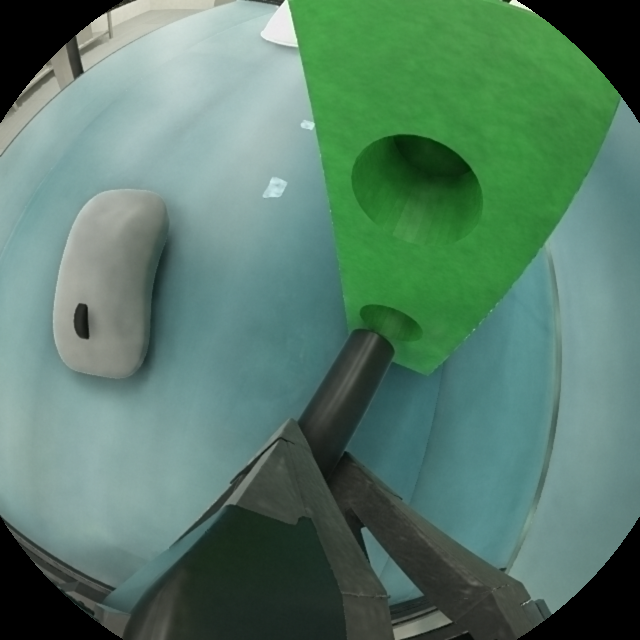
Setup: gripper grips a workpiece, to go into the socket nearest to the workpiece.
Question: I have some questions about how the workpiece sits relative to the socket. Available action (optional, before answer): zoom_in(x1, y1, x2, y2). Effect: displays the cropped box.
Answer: zoom_in(260, 240, 490, 470)
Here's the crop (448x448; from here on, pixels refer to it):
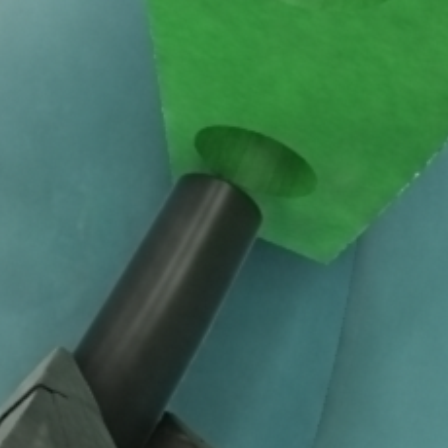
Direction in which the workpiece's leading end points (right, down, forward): [0.50, -0.76, 0.42]
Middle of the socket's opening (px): (254, 164)
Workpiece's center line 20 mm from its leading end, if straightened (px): (183, 280)
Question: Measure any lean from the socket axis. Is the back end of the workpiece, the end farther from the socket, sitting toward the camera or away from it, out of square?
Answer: Toward the camera
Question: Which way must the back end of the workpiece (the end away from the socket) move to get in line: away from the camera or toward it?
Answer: Away from the camera
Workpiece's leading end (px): (219, 201)
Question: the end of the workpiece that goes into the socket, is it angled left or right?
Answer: right
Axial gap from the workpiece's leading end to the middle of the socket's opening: 6.1 mm
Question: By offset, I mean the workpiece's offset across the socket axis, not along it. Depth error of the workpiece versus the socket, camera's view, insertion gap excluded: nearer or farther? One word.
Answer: farther
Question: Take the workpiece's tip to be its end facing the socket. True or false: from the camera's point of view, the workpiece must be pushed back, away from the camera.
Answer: False
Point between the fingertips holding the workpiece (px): (108, 391)
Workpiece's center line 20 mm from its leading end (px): (179, 275)
